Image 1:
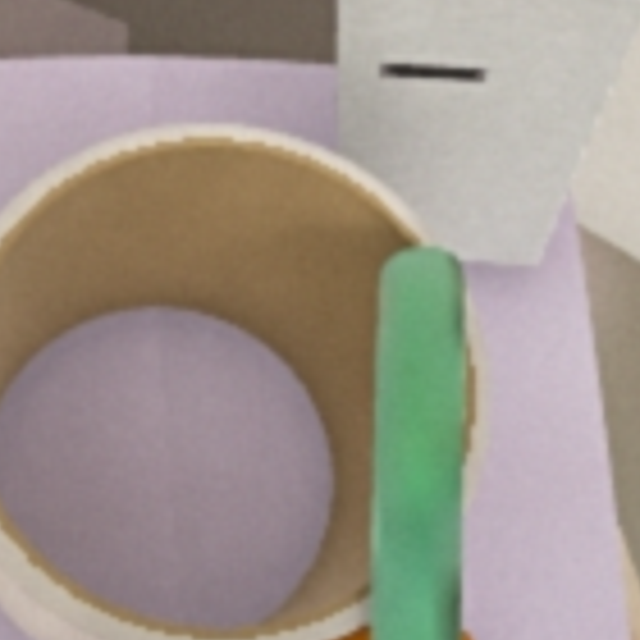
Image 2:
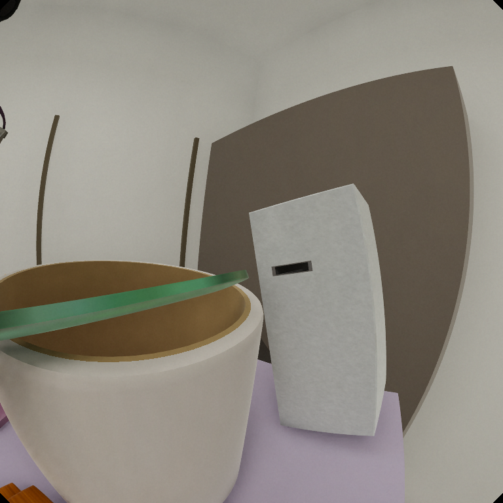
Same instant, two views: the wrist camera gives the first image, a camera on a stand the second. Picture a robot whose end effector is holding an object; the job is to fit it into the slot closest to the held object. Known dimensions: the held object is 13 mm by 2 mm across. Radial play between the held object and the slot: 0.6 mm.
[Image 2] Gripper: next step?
Twist the object 14 degrees clockwise, as seen from its back end. Then guide it straight in.
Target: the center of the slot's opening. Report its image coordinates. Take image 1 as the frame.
[433, 72]
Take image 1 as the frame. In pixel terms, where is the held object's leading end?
[423, 249]
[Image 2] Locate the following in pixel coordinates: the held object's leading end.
[237, 279]
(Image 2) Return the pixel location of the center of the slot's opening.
[291, 268]
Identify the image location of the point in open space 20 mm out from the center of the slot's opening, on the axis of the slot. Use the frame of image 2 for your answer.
[265, 274]
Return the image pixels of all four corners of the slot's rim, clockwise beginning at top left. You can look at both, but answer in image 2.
[274, 267], [307, 262], [308, 270], [276, 275]
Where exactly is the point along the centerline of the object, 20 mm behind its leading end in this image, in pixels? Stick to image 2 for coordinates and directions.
[180, 293]
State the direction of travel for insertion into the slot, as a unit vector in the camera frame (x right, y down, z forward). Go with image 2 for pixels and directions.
[0.56, -0.03, 0.83]
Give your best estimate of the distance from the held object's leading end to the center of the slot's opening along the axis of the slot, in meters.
0.0343 m
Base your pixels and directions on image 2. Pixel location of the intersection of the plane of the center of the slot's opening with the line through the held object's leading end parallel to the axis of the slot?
[290, 268]
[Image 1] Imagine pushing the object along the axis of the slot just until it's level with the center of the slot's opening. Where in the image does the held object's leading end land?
[430, 71]
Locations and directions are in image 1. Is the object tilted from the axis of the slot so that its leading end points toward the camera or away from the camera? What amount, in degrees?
toward, 2 degrees
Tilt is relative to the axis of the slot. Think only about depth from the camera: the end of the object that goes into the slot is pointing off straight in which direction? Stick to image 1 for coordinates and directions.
Toward the camera
